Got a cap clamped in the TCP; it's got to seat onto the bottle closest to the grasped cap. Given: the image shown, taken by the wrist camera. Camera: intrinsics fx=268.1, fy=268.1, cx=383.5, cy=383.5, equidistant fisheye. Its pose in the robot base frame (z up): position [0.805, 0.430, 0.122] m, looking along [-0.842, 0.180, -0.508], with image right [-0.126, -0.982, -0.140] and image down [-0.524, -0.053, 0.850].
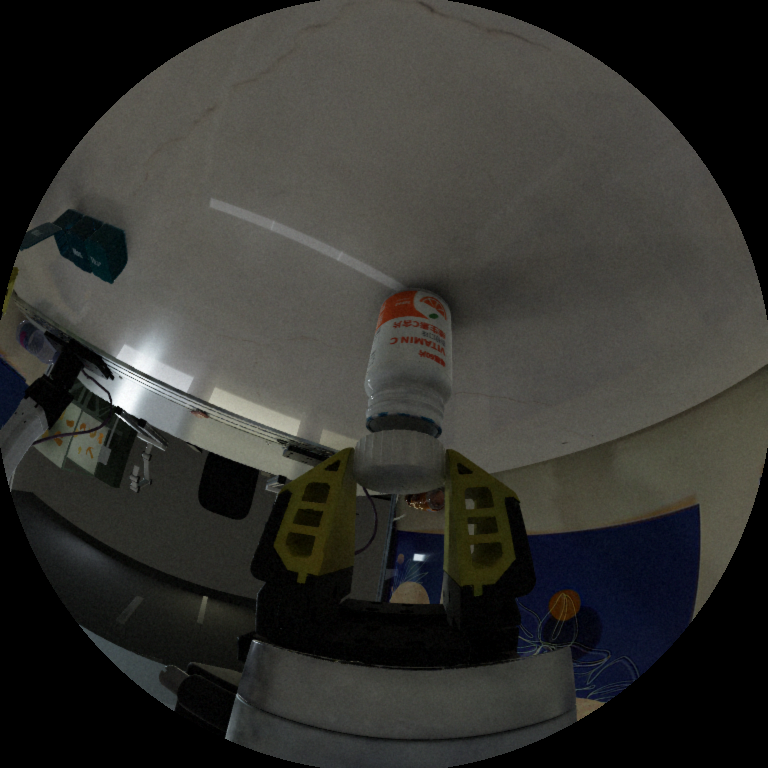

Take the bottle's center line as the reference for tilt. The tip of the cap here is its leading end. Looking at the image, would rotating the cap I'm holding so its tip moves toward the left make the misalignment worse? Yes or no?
Yes
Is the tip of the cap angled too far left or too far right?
Too far left
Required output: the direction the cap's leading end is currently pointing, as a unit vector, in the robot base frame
[-0.15, 0.10, -0.98]
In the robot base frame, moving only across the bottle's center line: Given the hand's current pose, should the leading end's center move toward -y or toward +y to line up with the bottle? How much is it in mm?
1 mm -y
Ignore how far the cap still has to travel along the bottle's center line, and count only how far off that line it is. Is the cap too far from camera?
Yes
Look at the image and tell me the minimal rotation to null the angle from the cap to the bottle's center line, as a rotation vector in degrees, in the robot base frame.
[-5, -9, 0]
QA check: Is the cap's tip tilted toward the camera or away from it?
The tip is tilted 9° away from the camera.
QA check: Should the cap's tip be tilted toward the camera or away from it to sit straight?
The tip should be tilted 9° toward the camera.
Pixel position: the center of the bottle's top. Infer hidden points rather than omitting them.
[403, 430]
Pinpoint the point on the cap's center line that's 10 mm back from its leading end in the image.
[399, 471]
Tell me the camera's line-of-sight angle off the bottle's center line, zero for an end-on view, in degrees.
69
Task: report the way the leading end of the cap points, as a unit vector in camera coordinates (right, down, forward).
[0.06, -0.76, 0.64]
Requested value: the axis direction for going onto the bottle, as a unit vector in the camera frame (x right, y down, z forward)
[0.14, -0.85, 0.51]
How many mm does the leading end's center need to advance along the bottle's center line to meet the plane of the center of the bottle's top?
8 mm
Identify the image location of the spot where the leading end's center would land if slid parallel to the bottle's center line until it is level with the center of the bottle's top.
[402, 435]
